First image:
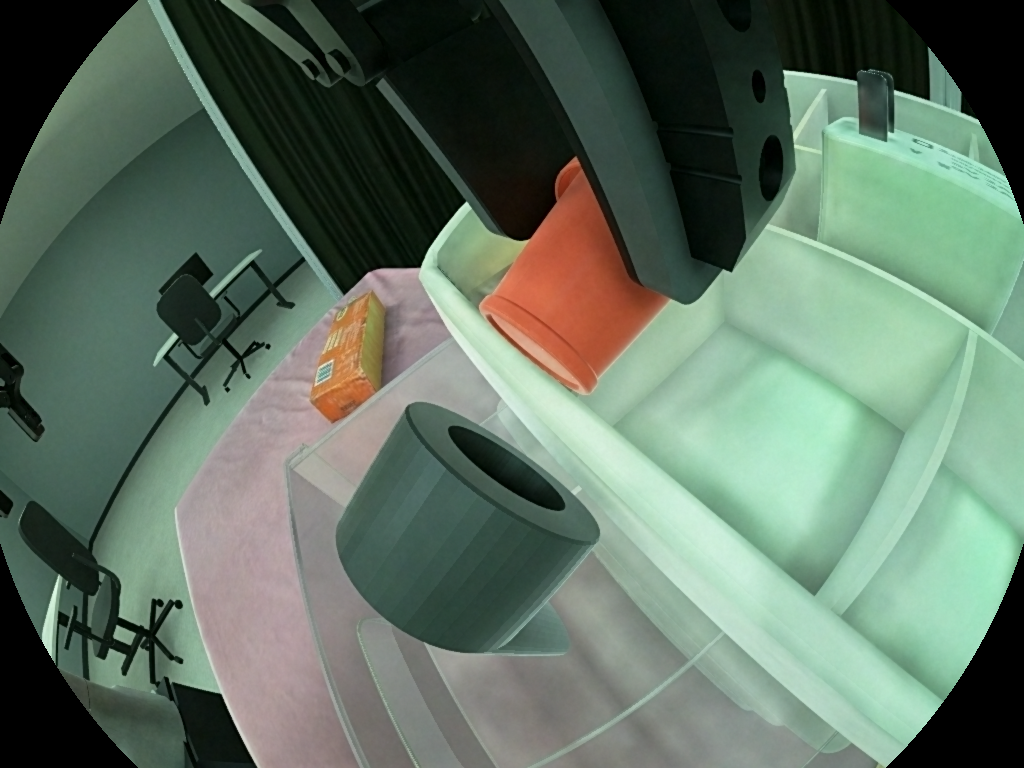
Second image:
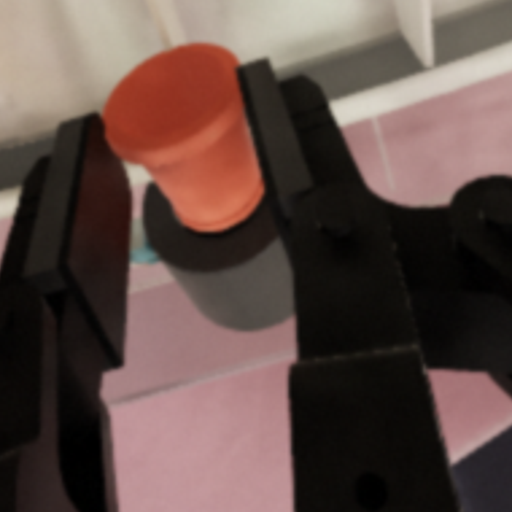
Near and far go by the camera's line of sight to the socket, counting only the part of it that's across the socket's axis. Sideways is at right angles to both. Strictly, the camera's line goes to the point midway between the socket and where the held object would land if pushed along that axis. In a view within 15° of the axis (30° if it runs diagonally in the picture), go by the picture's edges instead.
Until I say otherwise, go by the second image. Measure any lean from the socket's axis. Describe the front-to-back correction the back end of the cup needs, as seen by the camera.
Leaning toward the camera
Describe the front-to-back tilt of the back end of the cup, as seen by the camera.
Leaning away from the camera
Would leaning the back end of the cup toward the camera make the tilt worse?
No
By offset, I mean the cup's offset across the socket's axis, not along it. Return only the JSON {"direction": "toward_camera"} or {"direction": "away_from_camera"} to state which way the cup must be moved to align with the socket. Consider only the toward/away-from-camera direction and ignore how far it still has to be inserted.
{"direction": "away_from_camera"}
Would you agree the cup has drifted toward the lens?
Yes
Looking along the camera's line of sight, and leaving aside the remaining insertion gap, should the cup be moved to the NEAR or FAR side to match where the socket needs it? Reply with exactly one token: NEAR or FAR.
FAR
